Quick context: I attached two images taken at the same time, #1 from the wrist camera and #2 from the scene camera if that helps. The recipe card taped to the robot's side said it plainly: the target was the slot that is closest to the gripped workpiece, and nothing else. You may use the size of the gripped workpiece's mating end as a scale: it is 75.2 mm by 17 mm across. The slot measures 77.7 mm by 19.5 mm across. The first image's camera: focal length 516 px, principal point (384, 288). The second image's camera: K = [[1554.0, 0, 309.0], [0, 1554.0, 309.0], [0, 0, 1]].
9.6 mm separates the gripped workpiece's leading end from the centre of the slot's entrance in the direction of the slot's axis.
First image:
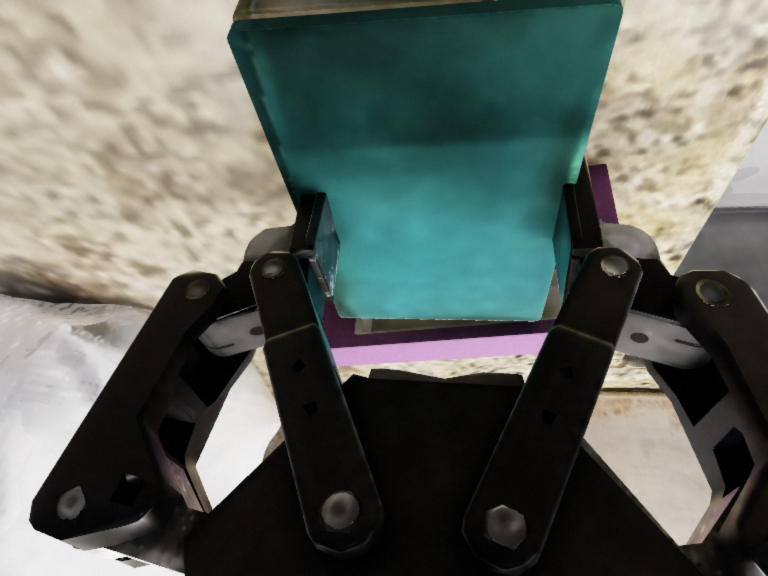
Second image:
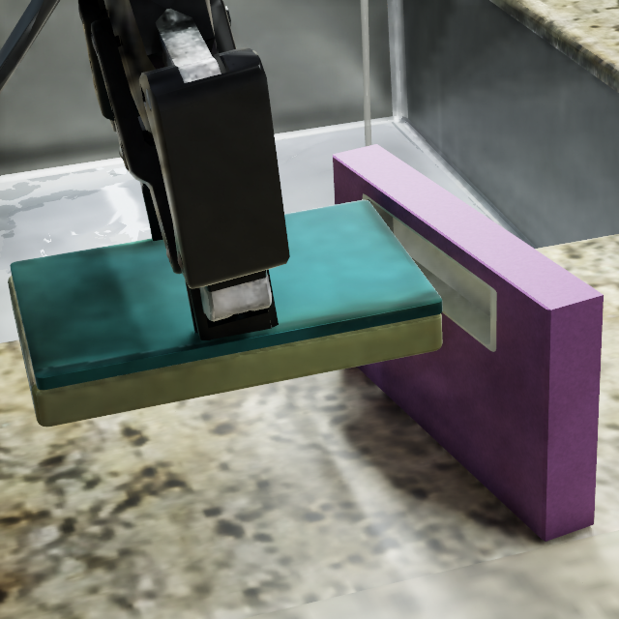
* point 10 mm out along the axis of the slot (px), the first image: (451, 290)
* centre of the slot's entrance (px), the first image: (456, 302)
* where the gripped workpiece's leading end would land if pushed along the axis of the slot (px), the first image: (444, 312)
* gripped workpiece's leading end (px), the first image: (439, 301)
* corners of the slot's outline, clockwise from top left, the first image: (365, 291), (557, 270), (563, 316), (361, 332)
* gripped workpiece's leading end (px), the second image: (404, 269)
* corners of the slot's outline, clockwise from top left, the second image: (364, 196), (490, 288), (490, 348), (366, 250)
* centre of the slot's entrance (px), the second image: (424, 268)

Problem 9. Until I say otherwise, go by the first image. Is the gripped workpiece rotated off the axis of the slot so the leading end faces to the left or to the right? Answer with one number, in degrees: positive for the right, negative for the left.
-10.4

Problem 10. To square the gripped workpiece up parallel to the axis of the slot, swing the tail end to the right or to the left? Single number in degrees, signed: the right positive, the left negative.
-10.4

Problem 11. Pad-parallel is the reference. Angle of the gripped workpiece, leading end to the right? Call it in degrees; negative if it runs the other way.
-0.3
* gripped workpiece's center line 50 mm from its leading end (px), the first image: (433, 214)
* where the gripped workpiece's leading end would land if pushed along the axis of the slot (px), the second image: (431, 262)

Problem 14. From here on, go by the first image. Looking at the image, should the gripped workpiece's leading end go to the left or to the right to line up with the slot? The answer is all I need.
right

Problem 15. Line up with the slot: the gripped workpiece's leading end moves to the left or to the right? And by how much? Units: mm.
right, 5.9 mm
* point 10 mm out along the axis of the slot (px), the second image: (395, 275)
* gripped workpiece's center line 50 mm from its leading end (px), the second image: (243, 299)
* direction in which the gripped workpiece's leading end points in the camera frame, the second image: [0.96, -0.18, 0.20]

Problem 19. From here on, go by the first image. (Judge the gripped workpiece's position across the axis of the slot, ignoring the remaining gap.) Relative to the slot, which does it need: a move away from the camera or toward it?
away

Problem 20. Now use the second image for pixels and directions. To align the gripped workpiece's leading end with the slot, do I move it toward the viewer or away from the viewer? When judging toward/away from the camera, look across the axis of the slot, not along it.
away

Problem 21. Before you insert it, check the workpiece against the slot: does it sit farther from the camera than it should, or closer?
Closer
